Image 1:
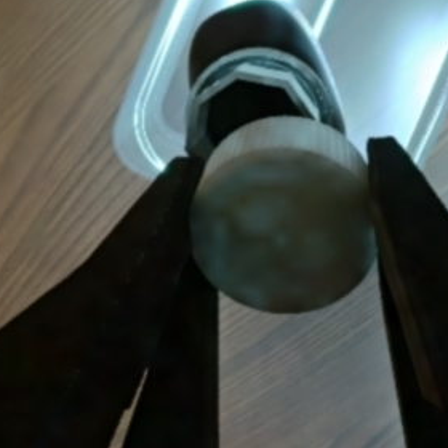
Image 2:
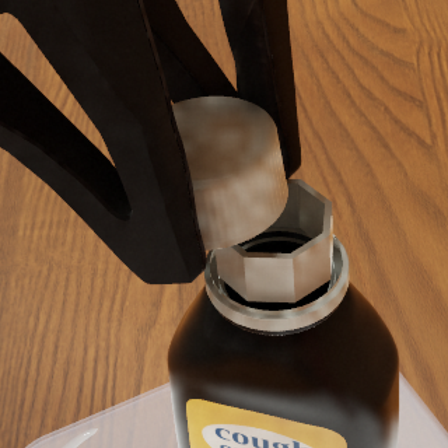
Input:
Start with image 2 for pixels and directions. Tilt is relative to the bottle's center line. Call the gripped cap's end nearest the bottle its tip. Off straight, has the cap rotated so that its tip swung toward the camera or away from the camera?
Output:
Toward the camera
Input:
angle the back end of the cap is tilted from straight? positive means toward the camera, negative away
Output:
-4°
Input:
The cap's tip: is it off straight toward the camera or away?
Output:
Toward, by 4°.
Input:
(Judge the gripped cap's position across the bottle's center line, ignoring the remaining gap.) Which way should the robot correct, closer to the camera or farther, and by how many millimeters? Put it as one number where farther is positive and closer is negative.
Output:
-2 mm
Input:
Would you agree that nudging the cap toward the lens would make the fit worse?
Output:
No
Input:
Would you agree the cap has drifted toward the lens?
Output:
No
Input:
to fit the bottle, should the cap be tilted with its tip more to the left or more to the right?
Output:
left
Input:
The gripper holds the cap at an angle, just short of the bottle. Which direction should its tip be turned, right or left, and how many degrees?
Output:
Left, 4 degrees
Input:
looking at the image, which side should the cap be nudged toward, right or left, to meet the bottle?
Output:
right
